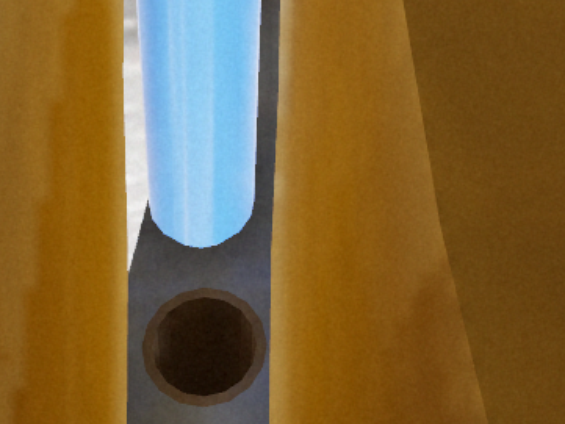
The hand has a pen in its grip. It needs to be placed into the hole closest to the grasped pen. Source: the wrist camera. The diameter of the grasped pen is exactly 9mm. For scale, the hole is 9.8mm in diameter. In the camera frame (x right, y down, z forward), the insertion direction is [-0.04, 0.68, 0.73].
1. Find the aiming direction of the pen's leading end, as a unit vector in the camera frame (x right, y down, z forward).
[-0.05, 0.73, 0.68]
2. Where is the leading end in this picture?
x=201, y=213
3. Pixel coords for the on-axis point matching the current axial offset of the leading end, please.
x=201, y=254
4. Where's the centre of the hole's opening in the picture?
x=204, y=345
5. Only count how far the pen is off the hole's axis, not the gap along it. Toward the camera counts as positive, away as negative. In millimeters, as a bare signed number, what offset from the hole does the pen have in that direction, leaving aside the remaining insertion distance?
-4.0
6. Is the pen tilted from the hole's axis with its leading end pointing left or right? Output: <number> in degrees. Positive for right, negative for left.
-1
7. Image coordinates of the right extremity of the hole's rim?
x=256, y=342
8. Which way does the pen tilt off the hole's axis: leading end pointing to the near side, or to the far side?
near side
